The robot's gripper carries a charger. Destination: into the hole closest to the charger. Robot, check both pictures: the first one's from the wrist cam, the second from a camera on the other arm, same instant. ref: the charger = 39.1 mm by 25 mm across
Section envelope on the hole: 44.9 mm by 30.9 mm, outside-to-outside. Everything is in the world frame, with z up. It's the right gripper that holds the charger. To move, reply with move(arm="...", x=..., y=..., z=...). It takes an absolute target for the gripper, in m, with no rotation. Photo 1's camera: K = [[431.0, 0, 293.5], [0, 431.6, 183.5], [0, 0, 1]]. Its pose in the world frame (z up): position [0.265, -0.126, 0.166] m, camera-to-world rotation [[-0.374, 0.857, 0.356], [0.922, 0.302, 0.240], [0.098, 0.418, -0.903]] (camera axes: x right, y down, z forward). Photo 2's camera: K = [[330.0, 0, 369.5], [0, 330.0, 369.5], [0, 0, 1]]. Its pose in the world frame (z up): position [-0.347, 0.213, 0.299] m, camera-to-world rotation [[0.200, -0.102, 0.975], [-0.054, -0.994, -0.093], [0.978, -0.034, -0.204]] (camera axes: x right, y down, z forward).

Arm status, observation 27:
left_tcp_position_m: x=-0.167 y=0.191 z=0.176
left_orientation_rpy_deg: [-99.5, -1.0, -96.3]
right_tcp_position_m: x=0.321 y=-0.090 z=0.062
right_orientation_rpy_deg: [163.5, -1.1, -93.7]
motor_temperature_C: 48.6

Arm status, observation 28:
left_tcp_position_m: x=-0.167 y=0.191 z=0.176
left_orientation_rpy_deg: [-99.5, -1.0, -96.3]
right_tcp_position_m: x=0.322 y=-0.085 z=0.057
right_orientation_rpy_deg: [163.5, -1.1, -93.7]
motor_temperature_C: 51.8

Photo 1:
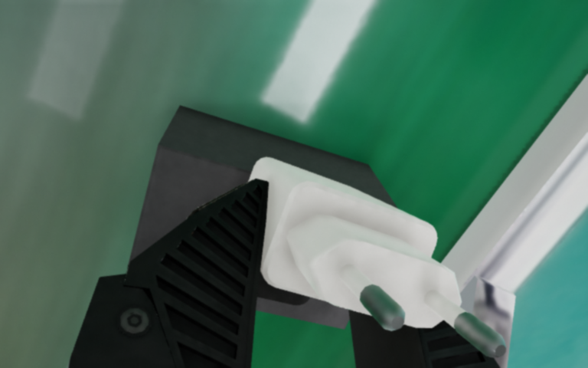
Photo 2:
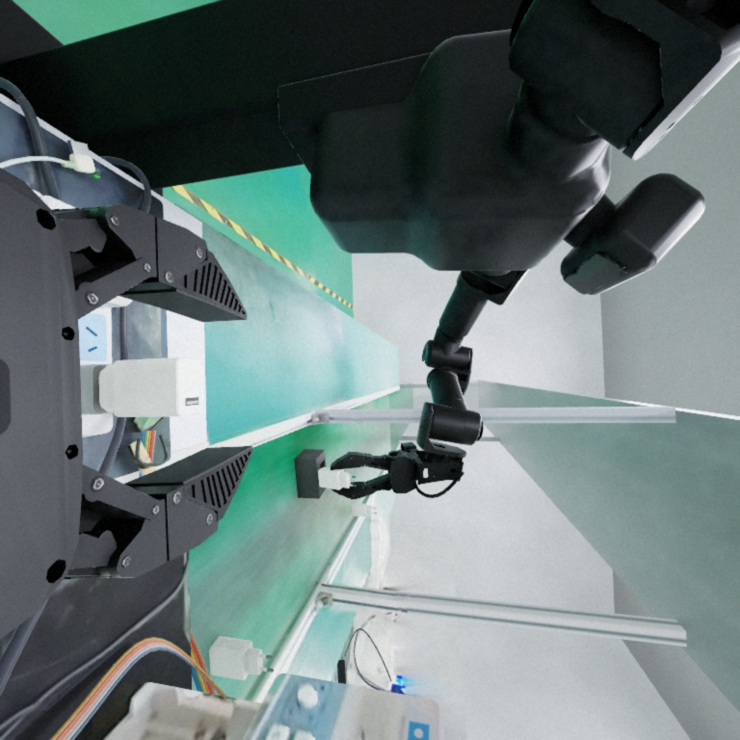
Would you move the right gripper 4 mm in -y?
move(arm="right", x=0.322, y=-0.089, z=0.057)

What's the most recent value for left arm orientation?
[-99.5, -1.0, -96.3]
